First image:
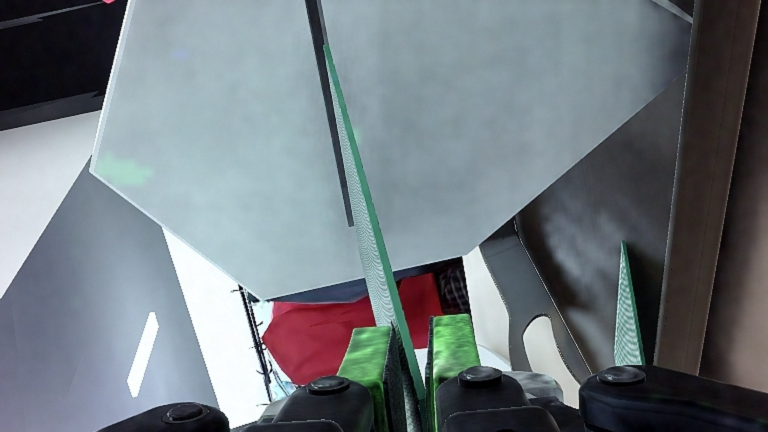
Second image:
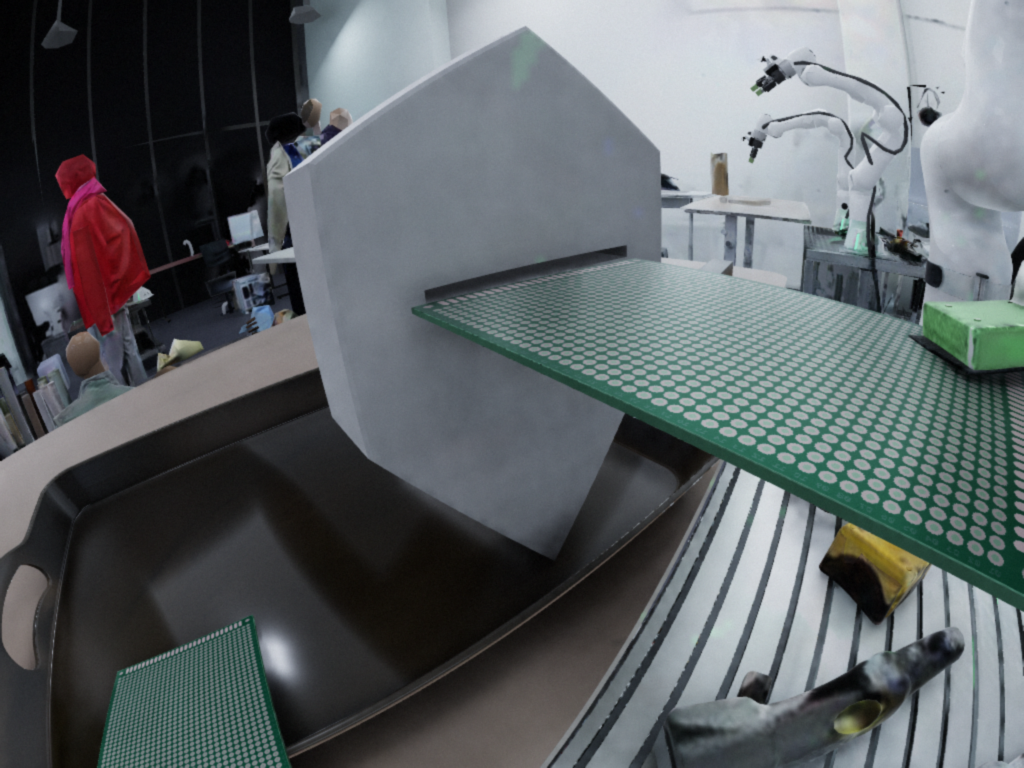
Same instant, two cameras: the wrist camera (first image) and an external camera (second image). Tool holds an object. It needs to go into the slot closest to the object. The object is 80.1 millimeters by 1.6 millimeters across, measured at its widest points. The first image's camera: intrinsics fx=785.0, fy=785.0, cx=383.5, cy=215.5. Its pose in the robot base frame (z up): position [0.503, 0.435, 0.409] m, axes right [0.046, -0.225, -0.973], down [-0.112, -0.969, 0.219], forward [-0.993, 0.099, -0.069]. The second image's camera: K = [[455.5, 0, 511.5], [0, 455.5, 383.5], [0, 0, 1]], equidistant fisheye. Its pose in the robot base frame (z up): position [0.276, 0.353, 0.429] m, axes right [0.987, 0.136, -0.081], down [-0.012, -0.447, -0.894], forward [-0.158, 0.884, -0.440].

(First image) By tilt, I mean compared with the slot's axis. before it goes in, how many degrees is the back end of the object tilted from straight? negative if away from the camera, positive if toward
-3.7°

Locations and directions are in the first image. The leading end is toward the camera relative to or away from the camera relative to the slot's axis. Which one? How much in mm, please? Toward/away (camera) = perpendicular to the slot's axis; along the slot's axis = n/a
away, 8.9 mm

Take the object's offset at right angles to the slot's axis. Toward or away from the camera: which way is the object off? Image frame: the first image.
Away from the camera

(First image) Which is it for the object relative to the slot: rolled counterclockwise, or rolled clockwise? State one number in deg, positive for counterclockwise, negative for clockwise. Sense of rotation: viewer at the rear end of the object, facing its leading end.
-0.4
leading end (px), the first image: x=345, y=160
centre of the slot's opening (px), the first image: x=335, y=121
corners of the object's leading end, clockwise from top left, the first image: x=322, y=45, x=328, y=44, x=363, y=252, x=359, y=253
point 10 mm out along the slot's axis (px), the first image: x=340, y=137
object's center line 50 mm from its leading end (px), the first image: x=374, y=271
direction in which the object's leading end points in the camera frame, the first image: [-0.18, -0.63, 0.75]
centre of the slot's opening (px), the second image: x=544, y=268
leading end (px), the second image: x=542, y=279
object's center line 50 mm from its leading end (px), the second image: x=694, y=315
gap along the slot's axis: 8.9 mm
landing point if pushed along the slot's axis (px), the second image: x=522, y=275
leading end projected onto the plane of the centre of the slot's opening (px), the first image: x=341, y=145
